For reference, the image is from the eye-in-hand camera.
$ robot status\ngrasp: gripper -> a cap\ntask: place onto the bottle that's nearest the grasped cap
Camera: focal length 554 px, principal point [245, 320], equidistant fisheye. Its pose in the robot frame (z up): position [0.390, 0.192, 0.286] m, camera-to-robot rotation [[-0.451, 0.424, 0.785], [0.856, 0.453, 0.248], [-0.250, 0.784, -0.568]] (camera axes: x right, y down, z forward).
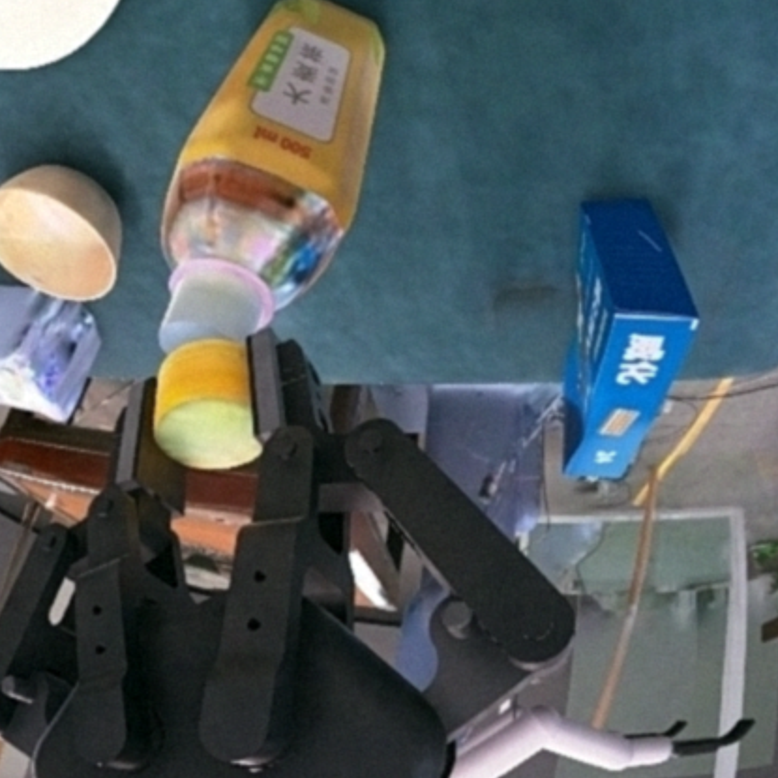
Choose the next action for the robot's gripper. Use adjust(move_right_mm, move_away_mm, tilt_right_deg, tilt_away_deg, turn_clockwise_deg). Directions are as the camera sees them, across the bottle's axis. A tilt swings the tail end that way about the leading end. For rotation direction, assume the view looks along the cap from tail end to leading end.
adjust(-6.4, -1.3, -13, 18, 0)
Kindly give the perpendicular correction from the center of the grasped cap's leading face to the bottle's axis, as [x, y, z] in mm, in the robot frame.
[0.4, -6.5, 0.0]
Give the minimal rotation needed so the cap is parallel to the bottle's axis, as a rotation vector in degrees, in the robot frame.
[8, 20, 0]
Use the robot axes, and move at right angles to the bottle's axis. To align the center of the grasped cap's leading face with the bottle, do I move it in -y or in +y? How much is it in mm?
-y, 6 mm
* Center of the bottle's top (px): [201, 350]
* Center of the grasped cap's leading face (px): [214, 379]
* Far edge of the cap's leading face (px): [205, 415]
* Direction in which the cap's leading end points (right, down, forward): [-0.04, -0.64, 0.76]
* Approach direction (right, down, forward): [0.25, -0.78, 0.57]
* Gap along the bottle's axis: 7 mm
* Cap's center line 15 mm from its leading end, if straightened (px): [199, 425]
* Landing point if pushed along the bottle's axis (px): [221, 359]
